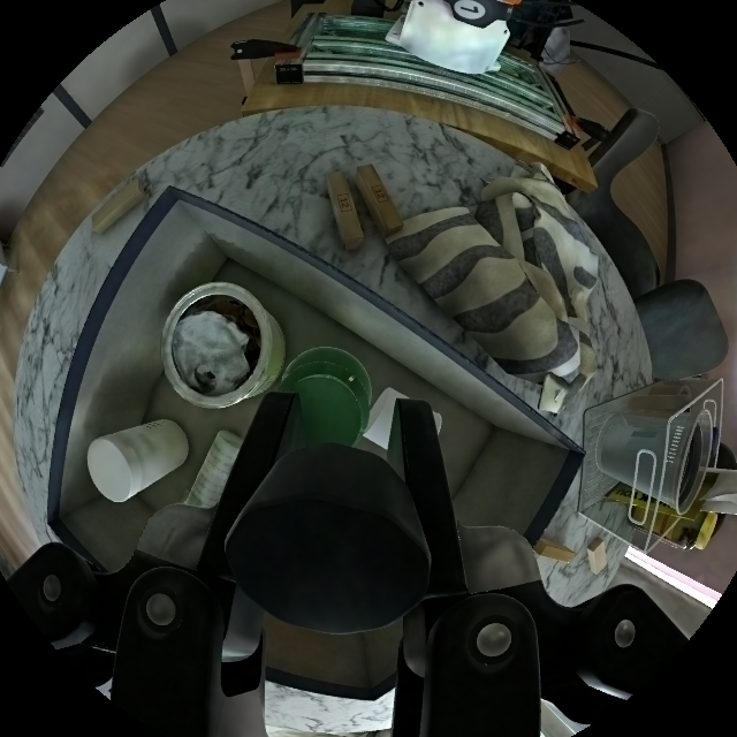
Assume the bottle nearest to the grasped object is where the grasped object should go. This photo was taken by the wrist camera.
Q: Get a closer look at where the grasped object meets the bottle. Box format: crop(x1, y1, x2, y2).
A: crop(180, 260, 510, 590)
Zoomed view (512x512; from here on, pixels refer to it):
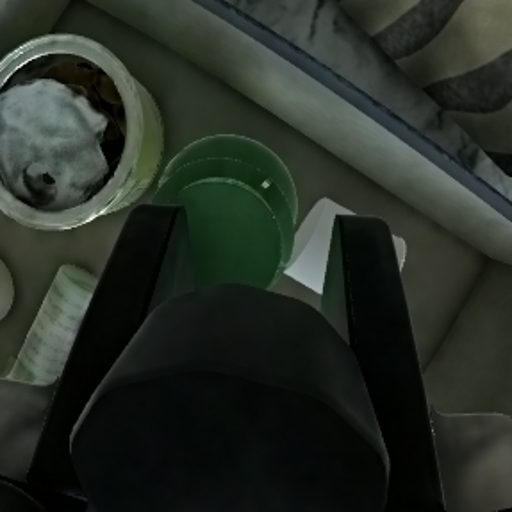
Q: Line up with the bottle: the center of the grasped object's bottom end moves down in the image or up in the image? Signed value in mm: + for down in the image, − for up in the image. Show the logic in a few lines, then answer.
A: Leading end at (241, 391), bottle at (215, 248)
Gap along the axis ≈ 27.5 mm
Pushed straight on, it lands at (238, 308)
Its miss has a component of 59.7 px down in the image
Scale that way ≈ 6.42 px/mm
Offset = 59.7 / 6.42 = 9.3 mm
So: -9.3
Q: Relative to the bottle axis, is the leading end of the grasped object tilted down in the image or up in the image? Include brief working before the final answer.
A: Leading end at (241, 391)
10 mm back along its center line: (229, 460)
If it were straight, that would be at (244, 449)
The difference has a component of 11.0 px down in the image
At about 10.19 px/mm, that's 11.0 / 10.19 = 1.1 mm
Its back end leans asin(1.1 / 10) = 6° that way, so its leading end points up in the image
So: up
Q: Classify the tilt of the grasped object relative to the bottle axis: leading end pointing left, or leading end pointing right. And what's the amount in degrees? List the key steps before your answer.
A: Leading end at (241, 391)
10 mm back along its center line: (229, 460)
If it were straight, that would be at (244, 449)
The difference has a component of 15.9 px left
At about 13.33 px/mm, that's 15.9 / 13.33 = 1.2 mm
Its back end leans asin(1.2 / 10) = 7° that way, so its leading end points right
So: right, 7°
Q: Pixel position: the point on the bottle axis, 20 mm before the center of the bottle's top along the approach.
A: (206, 279)
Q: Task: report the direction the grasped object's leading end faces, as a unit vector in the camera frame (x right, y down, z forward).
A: [0.00, -0.10, 1.00]
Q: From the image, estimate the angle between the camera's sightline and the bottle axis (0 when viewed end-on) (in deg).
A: 10°
